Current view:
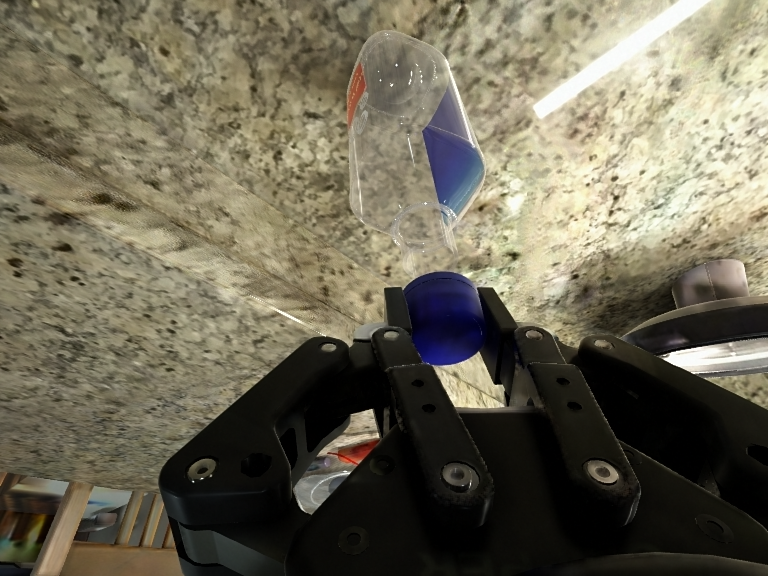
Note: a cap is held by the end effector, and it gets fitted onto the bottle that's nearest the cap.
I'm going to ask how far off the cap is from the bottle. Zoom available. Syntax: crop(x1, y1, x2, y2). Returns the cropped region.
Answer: crop(350, 150, 570, 370)
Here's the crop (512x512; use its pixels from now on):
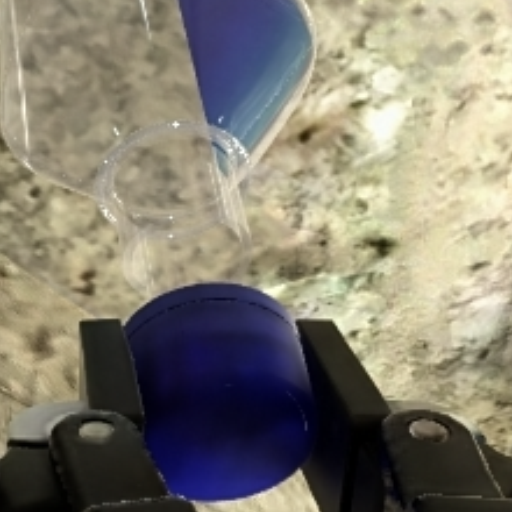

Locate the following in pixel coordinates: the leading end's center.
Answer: (205, 349)

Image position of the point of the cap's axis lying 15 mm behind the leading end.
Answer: (217, 416)

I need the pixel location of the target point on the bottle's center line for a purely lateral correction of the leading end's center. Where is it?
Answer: (208, 368)

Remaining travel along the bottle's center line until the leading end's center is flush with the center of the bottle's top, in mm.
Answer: 26 mm

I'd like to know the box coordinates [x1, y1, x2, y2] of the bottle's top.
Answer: [122, 211, 252, 301]

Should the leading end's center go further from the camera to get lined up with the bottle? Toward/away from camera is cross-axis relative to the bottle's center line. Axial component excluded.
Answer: Yes

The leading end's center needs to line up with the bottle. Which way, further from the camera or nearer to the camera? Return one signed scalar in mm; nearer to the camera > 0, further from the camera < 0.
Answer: -6

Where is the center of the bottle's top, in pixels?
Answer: (187, 259)

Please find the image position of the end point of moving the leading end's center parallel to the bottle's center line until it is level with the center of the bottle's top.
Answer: (184, 239)

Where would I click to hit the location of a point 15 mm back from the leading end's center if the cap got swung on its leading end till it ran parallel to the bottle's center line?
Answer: (219, 423)

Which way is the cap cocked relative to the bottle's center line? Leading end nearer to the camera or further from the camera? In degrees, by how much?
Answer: 7° further

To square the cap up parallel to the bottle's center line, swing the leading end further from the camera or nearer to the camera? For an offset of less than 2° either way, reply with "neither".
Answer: Nearer
